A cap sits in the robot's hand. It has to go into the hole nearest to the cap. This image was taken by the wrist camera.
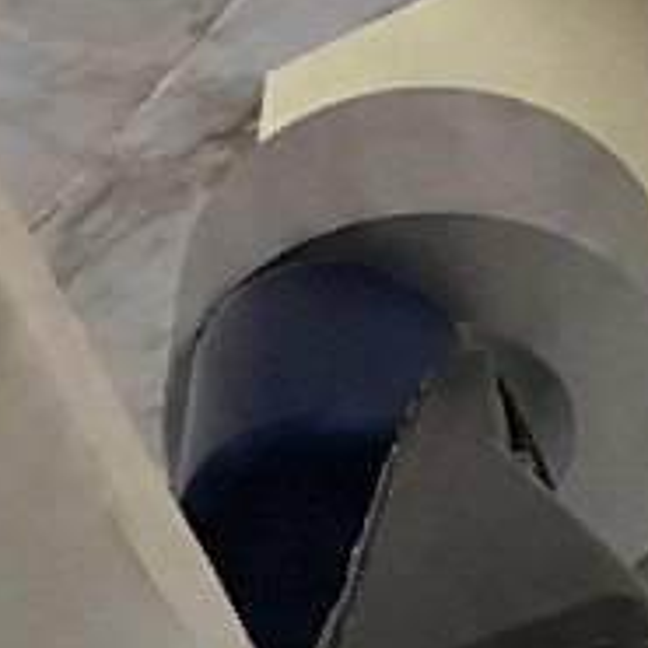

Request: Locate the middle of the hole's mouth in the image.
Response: [434, 438]
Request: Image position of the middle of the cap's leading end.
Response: [332, 376]
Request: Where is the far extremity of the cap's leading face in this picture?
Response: [335, 488]
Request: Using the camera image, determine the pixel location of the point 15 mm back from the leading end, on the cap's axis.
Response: [328, 475]
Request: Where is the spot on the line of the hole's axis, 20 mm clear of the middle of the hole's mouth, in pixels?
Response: [441, 580]
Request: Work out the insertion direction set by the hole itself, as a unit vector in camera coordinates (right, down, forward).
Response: [-0.05, -0.46, 0.88]
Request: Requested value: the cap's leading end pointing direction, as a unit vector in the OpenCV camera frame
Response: [-0.04, -0.44, 0.90]
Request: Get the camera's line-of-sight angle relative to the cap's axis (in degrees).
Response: 34.9
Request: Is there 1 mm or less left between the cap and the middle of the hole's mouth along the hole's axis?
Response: Yes
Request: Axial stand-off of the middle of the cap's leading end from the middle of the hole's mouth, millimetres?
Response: 1 mm
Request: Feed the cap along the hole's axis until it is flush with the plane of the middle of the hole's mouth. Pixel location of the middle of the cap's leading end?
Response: [333, 370]
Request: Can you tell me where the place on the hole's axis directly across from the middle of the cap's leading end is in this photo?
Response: [435, 444]
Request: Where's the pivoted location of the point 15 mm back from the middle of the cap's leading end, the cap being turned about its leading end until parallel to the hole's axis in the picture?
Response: [330, 479]
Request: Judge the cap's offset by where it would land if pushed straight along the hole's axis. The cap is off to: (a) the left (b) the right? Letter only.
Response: a
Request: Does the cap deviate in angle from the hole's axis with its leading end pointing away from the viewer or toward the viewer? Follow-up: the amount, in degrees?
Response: 1.5° away
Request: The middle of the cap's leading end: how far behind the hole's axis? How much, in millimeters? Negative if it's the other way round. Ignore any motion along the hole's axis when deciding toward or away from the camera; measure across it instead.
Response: -8
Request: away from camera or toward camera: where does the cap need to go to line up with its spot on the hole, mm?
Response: away from camera, 8 mm
